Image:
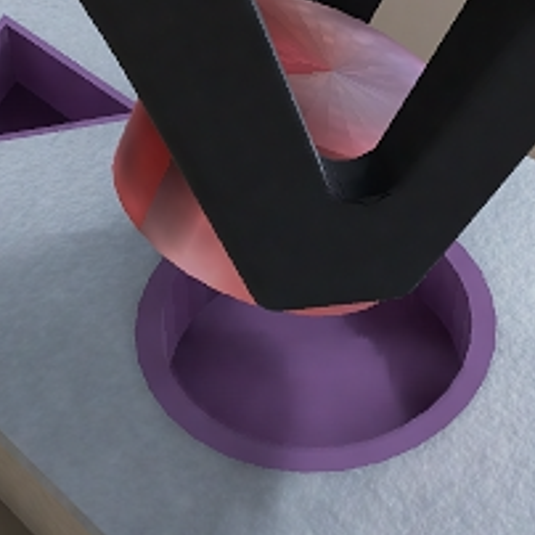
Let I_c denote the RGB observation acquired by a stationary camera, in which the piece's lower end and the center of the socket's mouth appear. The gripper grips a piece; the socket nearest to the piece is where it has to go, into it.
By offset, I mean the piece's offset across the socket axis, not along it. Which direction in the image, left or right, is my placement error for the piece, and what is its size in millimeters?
Left, 5.7 mm
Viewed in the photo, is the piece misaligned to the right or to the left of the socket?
Left
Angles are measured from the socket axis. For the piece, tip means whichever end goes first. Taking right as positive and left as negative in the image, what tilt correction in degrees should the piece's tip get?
22°
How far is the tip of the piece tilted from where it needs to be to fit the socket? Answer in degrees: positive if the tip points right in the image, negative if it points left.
-22°
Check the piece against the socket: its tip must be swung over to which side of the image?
Right
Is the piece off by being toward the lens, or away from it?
Away from the lens, 4.5 mm.
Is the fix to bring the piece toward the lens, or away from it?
Toward the lens, 4.5 mm.
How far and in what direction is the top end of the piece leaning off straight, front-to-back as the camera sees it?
9° away from the camera
